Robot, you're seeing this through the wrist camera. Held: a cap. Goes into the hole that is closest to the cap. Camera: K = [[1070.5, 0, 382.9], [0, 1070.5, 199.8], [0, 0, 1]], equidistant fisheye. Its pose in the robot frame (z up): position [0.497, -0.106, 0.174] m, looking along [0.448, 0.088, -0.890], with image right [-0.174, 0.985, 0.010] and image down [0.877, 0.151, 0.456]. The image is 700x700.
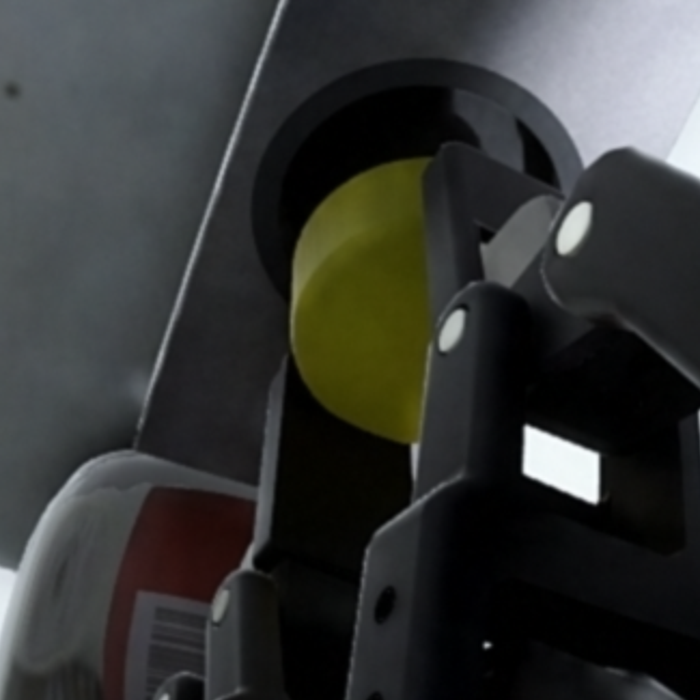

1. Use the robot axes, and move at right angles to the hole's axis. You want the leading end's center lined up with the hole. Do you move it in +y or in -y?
-y

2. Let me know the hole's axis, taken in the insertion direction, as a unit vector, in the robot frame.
[0.00, 0.00, -1.00]
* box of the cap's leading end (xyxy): [293, 157, 555, 378]

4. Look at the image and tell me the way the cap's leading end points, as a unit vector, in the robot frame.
[-0.03, -0.03, -1.00]

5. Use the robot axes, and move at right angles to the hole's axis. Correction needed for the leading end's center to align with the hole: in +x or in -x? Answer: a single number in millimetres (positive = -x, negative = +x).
6.3
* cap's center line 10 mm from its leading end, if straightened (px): (428, 311)

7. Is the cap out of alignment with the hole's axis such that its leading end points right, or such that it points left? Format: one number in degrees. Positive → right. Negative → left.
-1

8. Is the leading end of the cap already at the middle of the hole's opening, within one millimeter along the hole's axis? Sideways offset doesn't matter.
no
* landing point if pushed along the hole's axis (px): (423, 256)
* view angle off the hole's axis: 28°

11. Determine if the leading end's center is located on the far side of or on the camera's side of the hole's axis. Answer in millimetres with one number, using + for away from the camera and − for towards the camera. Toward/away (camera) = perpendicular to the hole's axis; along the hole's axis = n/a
6.5
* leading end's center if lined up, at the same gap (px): (422, 237)
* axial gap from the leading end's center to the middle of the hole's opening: 5.4 mm
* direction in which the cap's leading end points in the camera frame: [-0.03, -0.49, 0.87]
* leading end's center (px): (425, 274)
